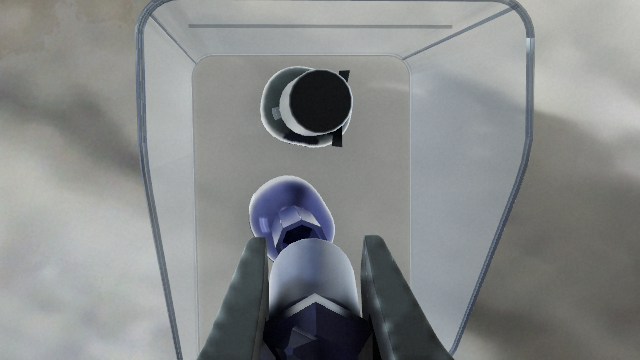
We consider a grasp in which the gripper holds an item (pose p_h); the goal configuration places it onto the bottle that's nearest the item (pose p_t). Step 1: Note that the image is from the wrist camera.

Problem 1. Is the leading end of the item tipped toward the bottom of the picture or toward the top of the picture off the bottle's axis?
Up
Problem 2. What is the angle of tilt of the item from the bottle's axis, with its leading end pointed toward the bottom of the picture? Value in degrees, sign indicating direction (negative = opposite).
-5
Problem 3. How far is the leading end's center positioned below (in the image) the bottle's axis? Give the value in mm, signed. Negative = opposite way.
2
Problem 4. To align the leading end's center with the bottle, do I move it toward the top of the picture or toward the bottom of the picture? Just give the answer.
Up
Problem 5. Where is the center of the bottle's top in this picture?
[302, 246]
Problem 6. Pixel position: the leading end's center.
[312, 278]
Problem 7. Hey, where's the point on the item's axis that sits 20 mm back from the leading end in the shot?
[313, 306]
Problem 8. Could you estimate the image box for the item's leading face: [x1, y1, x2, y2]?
[270, 237, 353, 317]
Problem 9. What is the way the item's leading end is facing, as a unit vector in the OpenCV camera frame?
[-0.03, -0.17, 0.99]
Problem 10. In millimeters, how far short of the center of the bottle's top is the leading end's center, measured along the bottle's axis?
Can't tell exactly when looking along the axis: roughly 28 to 49 mm. A look from the side would help.
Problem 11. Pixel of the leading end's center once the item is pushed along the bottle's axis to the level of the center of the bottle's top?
[302, 252]
